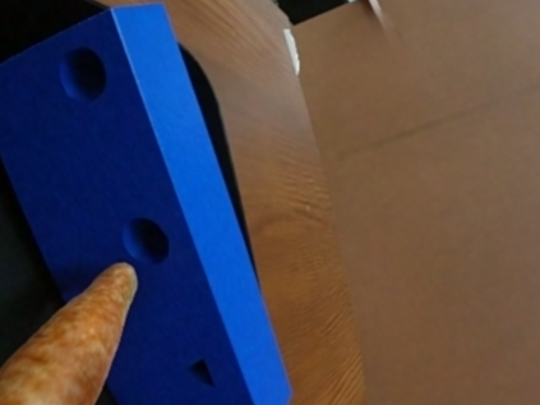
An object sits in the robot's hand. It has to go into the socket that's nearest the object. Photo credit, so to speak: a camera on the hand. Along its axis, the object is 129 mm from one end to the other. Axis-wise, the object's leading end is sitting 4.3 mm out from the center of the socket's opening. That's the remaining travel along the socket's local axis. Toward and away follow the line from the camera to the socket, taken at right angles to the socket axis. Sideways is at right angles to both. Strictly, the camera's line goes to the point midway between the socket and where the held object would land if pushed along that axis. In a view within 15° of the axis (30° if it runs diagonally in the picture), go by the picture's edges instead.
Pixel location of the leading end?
[127, 268]
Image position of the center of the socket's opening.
[145, 241]
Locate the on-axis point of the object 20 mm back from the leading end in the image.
[94, 320]
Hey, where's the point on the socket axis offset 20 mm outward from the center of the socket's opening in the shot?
[102, 283]
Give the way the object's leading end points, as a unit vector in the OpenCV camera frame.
[0.29, -0.43, 0.86]
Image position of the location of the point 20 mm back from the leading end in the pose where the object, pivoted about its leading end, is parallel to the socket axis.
[83, 312]
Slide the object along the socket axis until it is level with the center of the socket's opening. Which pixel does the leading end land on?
[135, 259]
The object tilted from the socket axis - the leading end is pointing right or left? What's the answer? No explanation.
left
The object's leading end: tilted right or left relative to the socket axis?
left
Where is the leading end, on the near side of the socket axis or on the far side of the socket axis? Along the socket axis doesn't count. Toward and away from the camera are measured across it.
far side
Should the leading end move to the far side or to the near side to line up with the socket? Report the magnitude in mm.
6.8 mm to the near side
